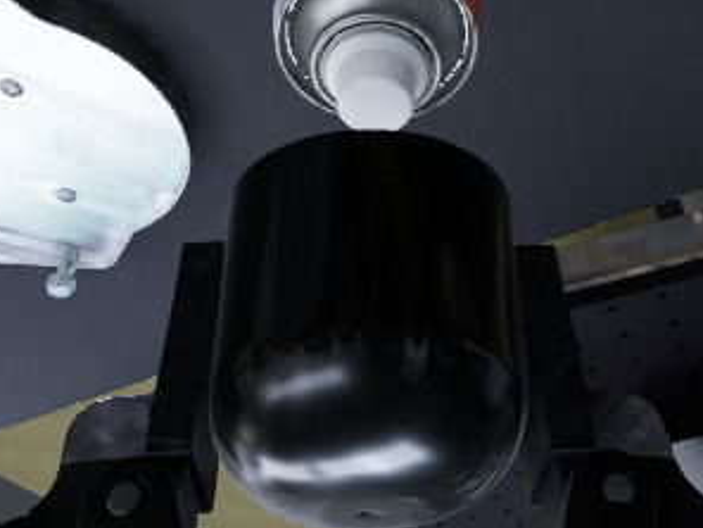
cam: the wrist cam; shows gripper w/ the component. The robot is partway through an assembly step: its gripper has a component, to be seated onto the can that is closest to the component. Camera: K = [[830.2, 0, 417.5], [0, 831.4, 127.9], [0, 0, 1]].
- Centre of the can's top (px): (375, 108)
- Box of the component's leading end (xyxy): [227, 127, 511, 287]
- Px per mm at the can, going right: 4.4
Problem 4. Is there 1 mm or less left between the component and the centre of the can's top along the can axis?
No
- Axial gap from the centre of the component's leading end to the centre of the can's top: 37.8 mm
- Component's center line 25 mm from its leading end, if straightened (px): (368, 331)
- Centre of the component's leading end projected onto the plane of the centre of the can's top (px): (374, 89)
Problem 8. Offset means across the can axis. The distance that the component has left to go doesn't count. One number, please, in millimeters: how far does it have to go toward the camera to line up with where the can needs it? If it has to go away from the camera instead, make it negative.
-5.6 mm
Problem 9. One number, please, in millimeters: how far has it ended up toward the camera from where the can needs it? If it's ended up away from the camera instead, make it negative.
+5.6 mm
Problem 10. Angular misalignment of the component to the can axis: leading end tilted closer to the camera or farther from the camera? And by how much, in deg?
8 deg closer
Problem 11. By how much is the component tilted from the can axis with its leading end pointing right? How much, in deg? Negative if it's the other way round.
-1
